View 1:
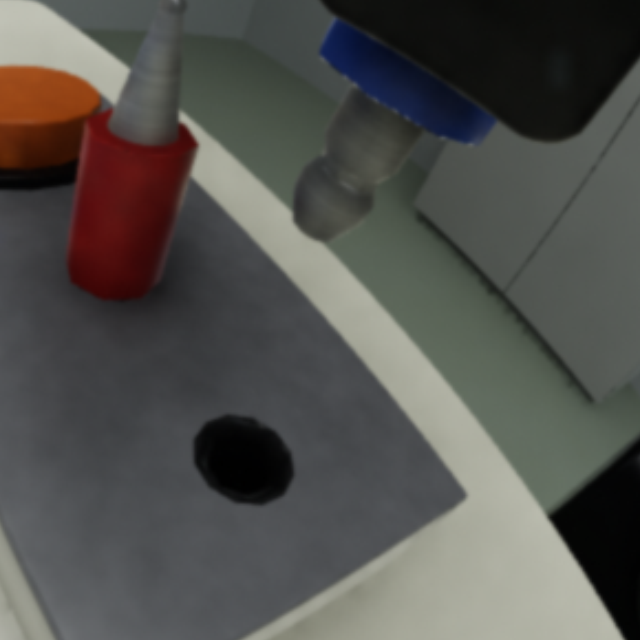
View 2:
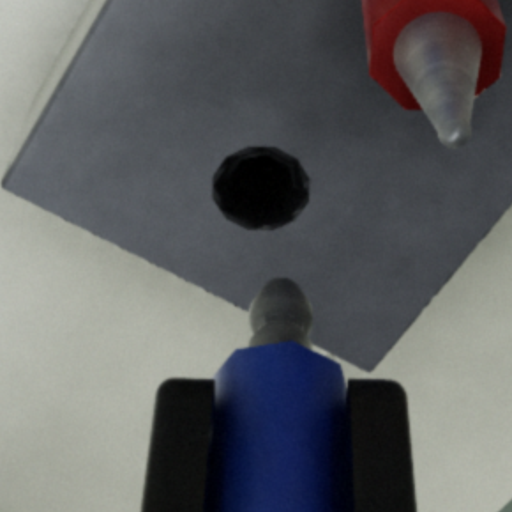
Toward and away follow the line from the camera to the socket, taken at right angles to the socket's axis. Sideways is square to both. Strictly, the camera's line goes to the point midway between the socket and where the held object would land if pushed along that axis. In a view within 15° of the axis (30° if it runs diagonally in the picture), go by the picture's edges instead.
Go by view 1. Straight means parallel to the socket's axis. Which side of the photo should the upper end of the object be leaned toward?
The left.
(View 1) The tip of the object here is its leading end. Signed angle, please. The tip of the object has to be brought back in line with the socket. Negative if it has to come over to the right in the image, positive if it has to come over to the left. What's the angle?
-6°
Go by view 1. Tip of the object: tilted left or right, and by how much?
Left by 6°
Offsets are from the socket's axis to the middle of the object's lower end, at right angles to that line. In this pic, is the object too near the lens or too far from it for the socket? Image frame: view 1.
Too far
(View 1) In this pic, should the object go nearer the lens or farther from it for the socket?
Nearer
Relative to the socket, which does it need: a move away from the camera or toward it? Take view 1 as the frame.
toward
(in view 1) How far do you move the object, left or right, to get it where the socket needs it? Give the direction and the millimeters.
5 mm right
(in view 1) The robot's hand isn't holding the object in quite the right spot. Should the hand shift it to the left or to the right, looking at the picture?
It should shift it to the right.
